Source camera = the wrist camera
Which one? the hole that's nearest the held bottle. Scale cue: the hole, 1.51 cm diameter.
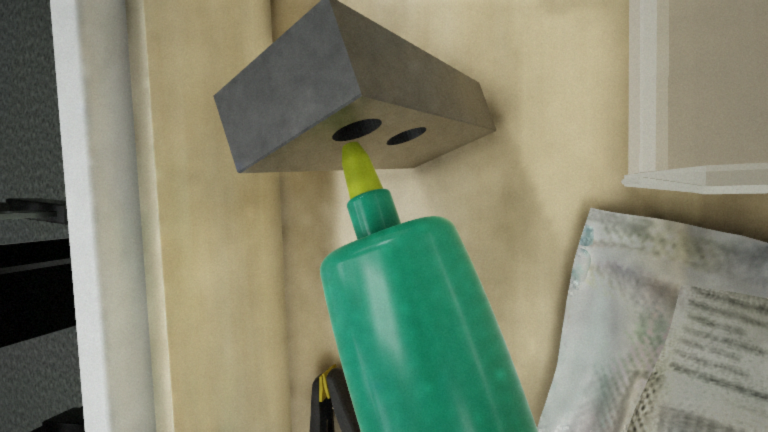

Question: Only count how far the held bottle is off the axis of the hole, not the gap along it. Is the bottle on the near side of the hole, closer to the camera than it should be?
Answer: No

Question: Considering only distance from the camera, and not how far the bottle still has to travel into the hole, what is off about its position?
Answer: It is too far from the camera

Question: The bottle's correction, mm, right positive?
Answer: 3.3 mm

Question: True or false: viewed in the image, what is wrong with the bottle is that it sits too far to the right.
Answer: False

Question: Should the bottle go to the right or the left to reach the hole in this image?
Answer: The right

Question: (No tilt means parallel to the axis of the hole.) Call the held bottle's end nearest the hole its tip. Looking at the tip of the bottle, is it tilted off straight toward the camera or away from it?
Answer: Away
